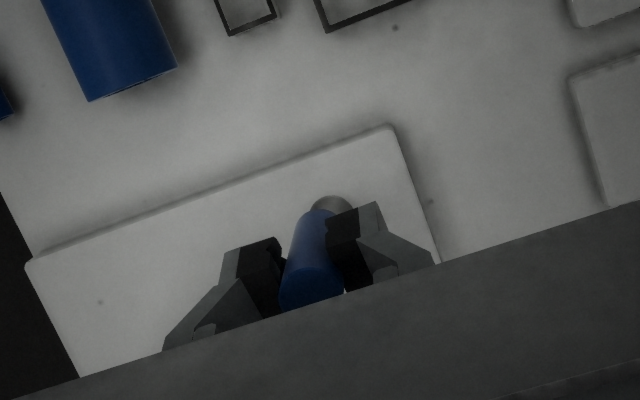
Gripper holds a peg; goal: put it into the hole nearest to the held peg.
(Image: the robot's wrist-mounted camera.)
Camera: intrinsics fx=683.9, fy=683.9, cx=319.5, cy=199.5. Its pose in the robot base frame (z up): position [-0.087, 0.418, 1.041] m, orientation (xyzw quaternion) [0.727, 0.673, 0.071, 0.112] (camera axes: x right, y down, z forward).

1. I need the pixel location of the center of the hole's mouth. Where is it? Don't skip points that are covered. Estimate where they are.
[332, 217]

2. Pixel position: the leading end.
[320, 232]

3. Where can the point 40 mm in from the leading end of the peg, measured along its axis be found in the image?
[312, 283]

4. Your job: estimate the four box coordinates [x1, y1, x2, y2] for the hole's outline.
[309, 195, 354, 239]

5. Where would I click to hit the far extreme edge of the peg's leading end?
[317, 256]

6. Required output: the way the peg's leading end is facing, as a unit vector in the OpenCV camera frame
[0.05, -0.28, 0.96]

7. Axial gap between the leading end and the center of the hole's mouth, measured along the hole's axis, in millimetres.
35.0 mm

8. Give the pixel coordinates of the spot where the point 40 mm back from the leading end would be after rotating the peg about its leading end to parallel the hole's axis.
[312, 279]

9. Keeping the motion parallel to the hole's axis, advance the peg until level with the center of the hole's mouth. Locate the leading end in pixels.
[324, 203]

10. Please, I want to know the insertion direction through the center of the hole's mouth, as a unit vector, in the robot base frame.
[0.00, 0.00, -1.00]

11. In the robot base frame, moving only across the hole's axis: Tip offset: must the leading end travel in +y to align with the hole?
yes

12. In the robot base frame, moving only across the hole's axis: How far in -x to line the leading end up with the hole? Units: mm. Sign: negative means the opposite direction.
-5.6

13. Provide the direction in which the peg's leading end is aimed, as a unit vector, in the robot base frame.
[-0.03, 0.00, -1.00]

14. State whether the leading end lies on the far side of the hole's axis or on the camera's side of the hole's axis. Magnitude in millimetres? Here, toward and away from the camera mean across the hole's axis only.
camera's side, 5.0 mm

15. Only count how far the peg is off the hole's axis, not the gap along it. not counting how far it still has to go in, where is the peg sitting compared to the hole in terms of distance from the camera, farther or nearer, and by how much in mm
nearer, 5.0 mm

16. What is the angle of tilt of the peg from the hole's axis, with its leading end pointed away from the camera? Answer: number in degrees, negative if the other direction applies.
-1
